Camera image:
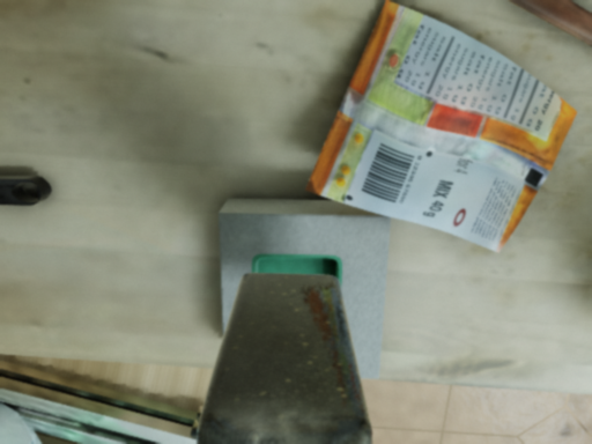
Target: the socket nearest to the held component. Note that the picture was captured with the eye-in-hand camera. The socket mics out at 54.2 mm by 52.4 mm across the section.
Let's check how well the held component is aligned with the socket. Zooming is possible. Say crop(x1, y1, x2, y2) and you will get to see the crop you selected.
crop(130, 100, 470, 440)
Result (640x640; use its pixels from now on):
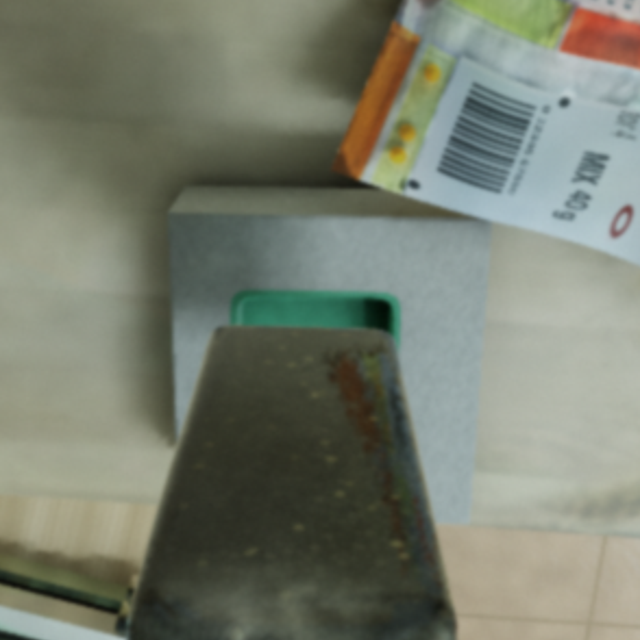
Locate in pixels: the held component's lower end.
(300, 405)
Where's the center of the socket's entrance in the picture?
(314, 366)
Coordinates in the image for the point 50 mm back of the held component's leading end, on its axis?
(296, 507)
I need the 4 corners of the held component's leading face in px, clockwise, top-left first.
(209, 322), (395, 327), (386, 484), (210, 479)
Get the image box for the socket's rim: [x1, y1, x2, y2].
[236, 295, 394, 434]
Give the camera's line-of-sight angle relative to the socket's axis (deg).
25 degrees
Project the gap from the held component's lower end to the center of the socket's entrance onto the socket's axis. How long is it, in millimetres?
52.0 mm
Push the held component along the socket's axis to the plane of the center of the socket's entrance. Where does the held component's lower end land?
(305, 334)
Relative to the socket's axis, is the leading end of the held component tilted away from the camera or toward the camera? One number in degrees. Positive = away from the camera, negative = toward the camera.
0
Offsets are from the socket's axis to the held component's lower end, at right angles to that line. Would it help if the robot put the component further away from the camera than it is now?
Yes
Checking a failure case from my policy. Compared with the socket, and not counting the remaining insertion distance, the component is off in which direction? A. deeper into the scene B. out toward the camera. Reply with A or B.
B
